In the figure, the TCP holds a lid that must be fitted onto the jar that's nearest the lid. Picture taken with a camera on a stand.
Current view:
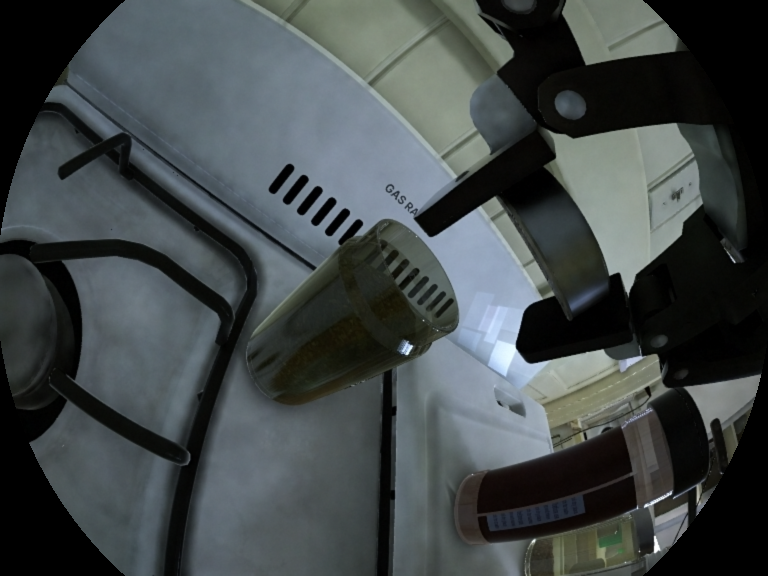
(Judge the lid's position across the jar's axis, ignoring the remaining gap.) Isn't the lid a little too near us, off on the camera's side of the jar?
No

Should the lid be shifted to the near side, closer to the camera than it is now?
Yes

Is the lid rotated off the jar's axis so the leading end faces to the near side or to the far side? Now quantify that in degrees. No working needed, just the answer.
Near side, 1 degree

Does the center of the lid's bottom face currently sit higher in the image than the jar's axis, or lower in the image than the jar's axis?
Lower

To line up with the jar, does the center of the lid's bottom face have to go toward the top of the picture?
Yes
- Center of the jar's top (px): x=422, y=271
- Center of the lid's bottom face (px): x=530, y=249
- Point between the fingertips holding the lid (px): x=481, y=281
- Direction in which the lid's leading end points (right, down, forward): [-0.72, 0.49, 0.49]
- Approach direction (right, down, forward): [-0.71, 0.49, 0.51]

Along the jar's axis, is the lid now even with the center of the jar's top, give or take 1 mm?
No
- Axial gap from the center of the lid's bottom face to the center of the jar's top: 30.8 mm
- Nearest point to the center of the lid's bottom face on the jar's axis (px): x=508, y=214
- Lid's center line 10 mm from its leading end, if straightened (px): x=558, y=231
